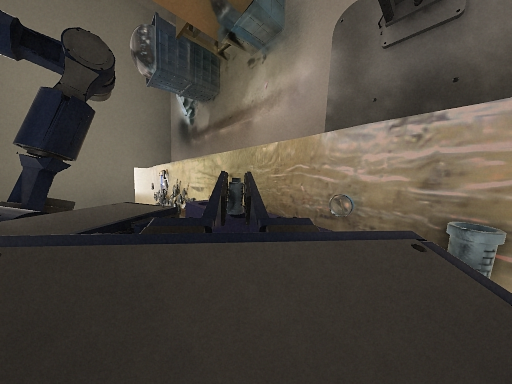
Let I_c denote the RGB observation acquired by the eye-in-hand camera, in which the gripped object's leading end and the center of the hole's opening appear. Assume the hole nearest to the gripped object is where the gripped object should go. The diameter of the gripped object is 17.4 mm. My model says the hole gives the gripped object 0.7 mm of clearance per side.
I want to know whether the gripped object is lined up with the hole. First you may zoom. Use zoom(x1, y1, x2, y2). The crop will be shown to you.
zoom(180, 140, 280, 240)
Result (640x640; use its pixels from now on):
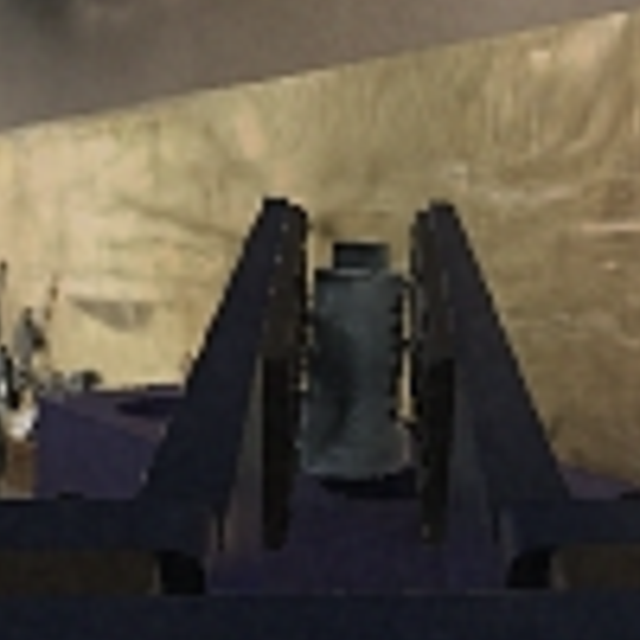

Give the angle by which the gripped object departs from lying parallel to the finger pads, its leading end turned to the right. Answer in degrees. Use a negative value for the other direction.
-2

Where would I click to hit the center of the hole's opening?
(381, 482)

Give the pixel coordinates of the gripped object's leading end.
(349, 460)

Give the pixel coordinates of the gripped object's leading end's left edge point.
(291, 457)

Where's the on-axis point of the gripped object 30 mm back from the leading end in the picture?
(360, 265)

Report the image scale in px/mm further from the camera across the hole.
1.9

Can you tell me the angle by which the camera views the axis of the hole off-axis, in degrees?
73 degrees

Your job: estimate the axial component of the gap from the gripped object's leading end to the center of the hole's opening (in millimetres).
2.7 mm

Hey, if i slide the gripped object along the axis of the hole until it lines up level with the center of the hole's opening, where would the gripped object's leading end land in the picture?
(348, 477)

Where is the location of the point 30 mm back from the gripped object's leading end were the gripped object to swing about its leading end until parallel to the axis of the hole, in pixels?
(360, 264)
